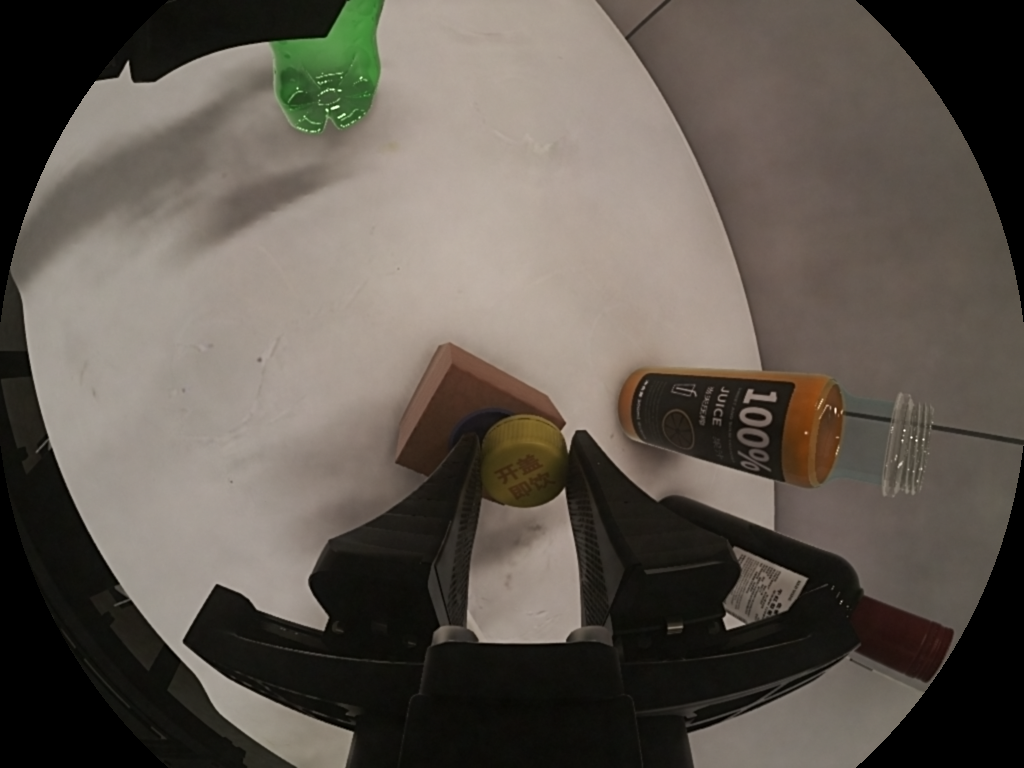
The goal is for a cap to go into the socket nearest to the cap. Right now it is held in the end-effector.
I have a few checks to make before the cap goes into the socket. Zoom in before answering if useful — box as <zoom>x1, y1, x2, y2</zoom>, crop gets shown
<zoom>390, 300, 630, 540</zoom>
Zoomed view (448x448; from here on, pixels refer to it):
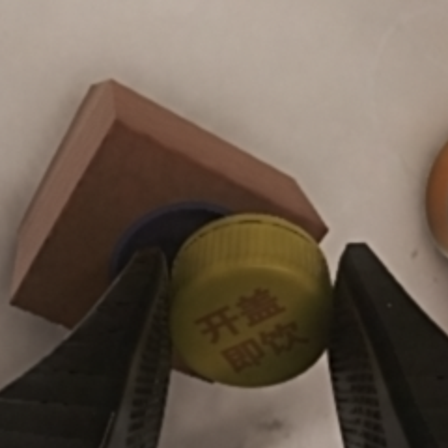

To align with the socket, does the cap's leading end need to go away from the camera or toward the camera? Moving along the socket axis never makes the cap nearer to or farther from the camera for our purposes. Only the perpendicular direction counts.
Away

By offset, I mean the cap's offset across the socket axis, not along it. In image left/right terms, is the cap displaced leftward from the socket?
No

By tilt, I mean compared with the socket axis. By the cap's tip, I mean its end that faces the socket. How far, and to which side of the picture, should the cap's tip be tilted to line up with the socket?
12.4° to the left

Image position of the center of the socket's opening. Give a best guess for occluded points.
[187, 271]

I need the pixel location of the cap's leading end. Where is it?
[250, 281]

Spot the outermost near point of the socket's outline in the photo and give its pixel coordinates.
[166, 212]

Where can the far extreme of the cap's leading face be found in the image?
[268, 339]

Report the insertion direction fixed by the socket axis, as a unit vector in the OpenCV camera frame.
[-0.20, -0.38, 0.90]

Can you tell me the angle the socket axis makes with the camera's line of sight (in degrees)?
33.6°

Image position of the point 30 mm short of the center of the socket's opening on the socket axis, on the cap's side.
[210, 357]

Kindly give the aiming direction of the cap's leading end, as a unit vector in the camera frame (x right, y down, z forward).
[0.02, -0.41, 0.91]

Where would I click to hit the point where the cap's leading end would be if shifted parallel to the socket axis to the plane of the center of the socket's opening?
[231, 234]

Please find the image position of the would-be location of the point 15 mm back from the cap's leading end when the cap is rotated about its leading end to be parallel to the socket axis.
[269, 327]
